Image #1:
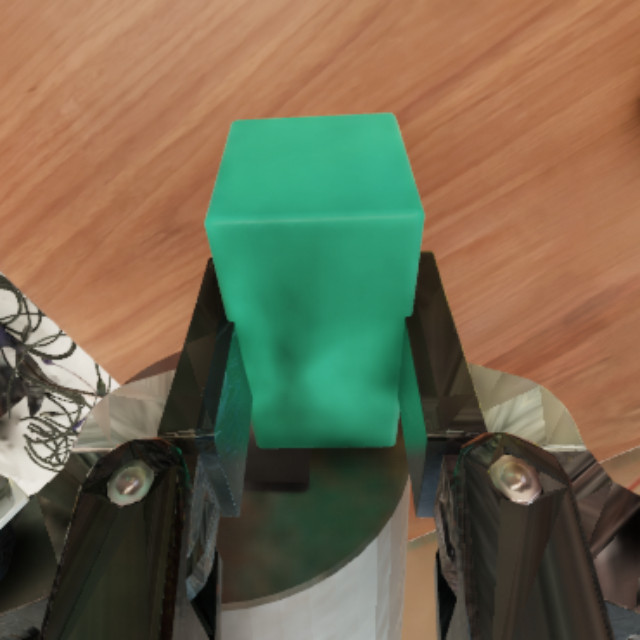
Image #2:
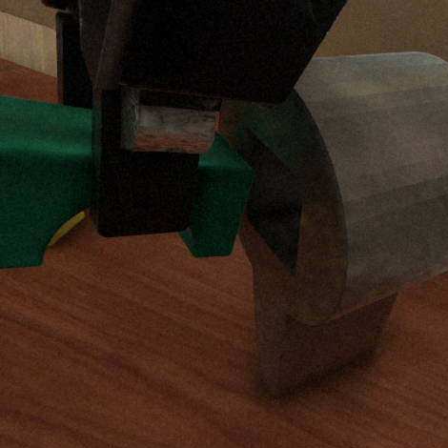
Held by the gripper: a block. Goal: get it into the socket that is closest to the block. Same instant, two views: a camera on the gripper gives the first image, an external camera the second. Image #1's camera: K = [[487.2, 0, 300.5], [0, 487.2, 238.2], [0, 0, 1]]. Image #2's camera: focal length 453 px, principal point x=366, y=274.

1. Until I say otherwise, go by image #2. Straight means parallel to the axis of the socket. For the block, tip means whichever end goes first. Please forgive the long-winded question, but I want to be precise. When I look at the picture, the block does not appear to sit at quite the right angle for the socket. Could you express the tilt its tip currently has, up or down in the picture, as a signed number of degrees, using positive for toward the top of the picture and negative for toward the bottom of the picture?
-13°

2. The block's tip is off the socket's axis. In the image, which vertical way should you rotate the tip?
Up

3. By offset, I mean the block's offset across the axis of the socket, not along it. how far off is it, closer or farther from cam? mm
farther, 19 mm

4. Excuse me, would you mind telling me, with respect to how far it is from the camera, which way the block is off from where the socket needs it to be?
Too far from the camera

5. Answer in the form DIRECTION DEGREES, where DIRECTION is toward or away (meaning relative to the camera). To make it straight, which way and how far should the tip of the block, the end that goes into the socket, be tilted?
toward 10

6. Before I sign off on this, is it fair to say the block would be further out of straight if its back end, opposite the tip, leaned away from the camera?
No

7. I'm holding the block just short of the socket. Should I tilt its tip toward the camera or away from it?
Toward the camera.

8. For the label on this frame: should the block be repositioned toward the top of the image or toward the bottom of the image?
Bottom

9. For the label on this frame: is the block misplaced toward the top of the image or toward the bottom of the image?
Top
